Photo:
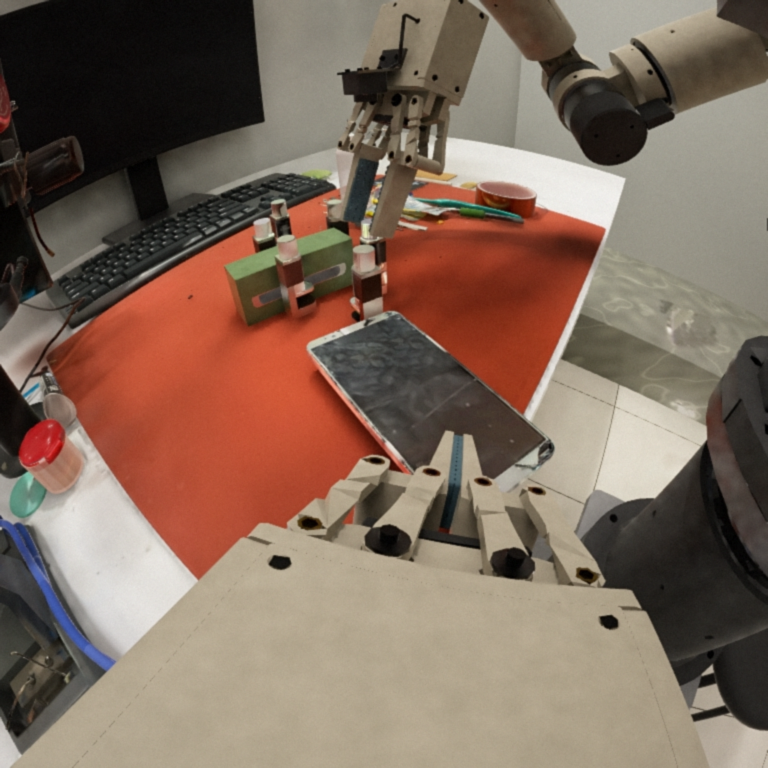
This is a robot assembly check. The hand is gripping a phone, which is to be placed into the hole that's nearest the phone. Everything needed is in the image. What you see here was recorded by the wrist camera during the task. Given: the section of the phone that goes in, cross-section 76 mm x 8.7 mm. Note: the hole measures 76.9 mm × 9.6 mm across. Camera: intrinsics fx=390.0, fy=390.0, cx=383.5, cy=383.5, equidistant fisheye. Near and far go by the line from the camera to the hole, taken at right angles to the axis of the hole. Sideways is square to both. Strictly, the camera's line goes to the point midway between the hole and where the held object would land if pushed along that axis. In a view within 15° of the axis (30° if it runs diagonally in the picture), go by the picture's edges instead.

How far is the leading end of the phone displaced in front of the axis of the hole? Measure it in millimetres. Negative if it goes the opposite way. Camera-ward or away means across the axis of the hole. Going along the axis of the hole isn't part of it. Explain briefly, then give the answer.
Leading end at (350, 329), hole at (301, 284)
Gap along the axis ≈ 77.9 mm
Pushed straight in, it lands at (303, 286)
Its miss has a component of 2.9 px away from the viewer
Scale that way ≈ 0.94 px/mm
Offset = 2.9 / 0.94 = 3.1 mm
=> -3.1
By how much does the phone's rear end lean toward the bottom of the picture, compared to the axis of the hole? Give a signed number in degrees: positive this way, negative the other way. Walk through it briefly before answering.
Leading end at (350, 329)
50 mm back along its center line: (390, 368)
If it were straight, that would be at (392, 367)
The difference has a component of 1.8 px toward the bottom of the picture
At about 1.59 px/mm, that's 1.8 / 1.59 = 1.1 mm
Its rear end leans asin(1.1 / 50) = 1° that way, so its leading end points toward the top of the picture
=> 1
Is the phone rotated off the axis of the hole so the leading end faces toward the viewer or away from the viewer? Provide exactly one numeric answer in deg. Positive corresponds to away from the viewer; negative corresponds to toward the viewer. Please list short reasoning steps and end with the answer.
Leading end at (350, 329)
50 mm back along its center line: (390, 368)
If it were straight, that would be at (392, 367)
The difference has a component of 0.6 px toward the viewer
At about 0.95 px/mm, that's 0.6 / 0.95 = 0.6 mm
Its rear end leans asin(0.6 / 50) = 1° that way, so its leading end points away from the viewer
=> 1
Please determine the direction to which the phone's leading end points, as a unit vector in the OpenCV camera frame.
[-0.56, -0.58, 0.59]
